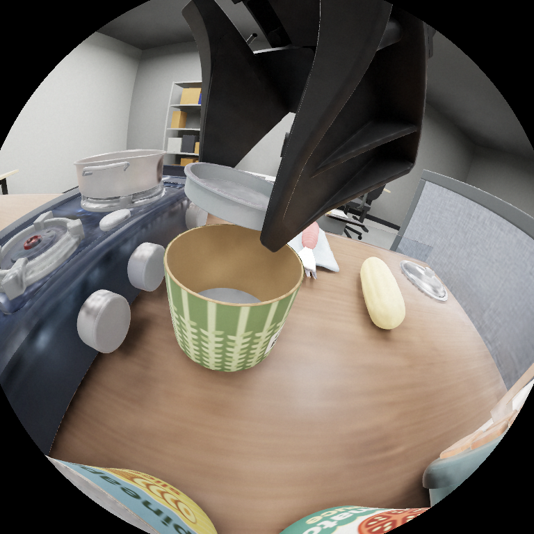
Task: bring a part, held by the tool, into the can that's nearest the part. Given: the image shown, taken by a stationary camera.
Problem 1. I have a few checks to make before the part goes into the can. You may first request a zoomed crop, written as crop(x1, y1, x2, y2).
crop(130, 120, 360, 350)
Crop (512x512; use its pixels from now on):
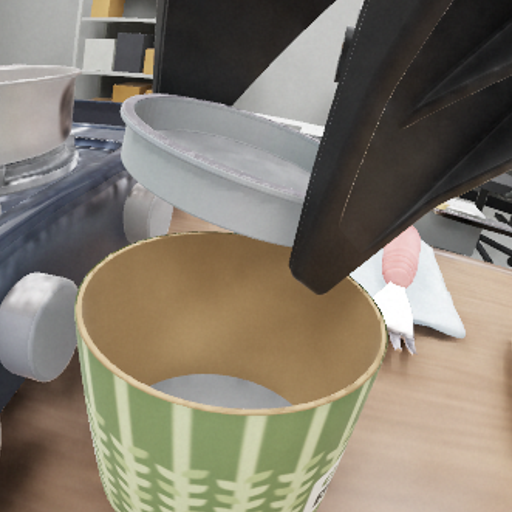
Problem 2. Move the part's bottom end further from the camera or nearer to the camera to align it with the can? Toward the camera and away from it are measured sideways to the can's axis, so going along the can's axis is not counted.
nearer
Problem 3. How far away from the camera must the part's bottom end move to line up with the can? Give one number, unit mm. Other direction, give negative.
-24.2
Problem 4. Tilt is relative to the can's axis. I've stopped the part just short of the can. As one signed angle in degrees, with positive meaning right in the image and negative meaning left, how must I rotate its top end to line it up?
-11°
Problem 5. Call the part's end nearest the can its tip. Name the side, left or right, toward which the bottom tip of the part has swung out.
left
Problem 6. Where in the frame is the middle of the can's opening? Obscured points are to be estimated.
(234, 297)
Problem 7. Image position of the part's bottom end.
(245, 182)
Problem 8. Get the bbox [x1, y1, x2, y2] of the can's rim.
[83, 234, 380, 408]
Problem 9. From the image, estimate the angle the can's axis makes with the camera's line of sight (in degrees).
58 deg
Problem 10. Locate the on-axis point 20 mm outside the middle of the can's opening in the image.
(249, 203)
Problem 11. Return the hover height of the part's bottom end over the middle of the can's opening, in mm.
16.2 mm
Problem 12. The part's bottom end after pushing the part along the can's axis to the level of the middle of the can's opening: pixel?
(236, 245)
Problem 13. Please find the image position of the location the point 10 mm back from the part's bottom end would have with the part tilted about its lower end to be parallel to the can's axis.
(252, 141)
